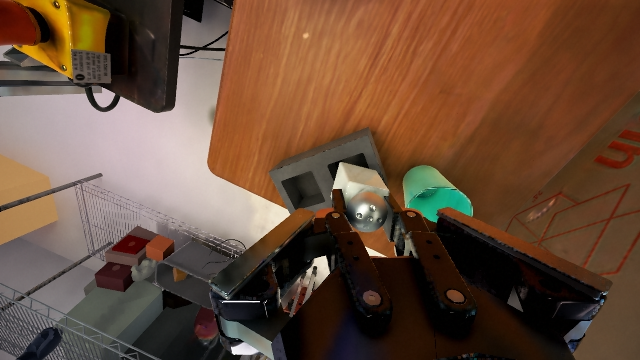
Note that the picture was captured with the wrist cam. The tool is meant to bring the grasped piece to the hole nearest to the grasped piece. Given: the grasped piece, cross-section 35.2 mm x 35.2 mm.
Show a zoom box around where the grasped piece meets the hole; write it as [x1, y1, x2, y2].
[270, 140, 420, 290]
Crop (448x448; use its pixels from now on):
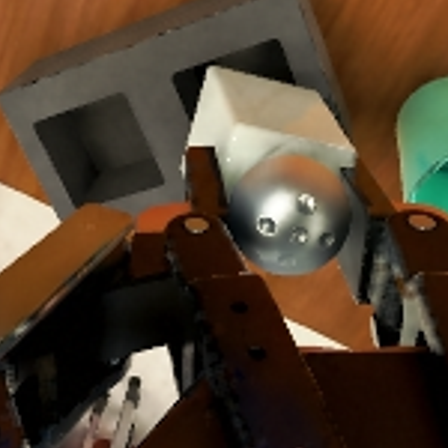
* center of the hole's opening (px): (243, 107)
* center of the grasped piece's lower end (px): (248, 131)
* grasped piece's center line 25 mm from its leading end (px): (259, 155)
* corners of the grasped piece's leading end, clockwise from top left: (208, 63), (320, 91), (286, 196), (179, 170)
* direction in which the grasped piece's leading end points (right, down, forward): [0.02, -0.24, 0.97]
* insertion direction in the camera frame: [0.21, -0.39, 0.90]
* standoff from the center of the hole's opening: 6.4 mm
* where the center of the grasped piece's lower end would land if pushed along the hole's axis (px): (250, 123)
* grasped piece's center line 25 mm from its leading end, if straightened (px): (241, 168)
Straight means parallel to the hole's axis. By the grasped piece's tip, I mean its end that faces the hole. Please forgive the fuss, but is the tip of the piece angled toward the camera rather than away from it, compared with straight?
No
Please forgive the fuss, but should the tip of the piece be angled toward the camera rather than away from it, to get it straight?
Yes
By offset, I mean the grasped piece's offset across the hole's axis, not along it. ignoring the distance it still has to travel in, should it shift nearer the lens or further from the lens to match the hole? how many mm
nearer the lens, 4.9 mm
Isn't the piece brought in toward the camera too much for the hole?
No
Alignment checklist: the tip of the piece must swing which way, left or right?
right
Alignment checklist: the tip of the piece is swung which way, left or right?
left
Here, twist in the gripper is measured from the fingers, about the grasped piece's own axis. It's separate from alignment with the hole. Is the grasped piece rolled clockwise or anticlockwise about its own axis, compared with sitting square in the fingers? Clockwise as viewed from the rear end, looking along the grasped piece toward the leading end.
clockwise
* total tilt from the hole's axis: 14.5°
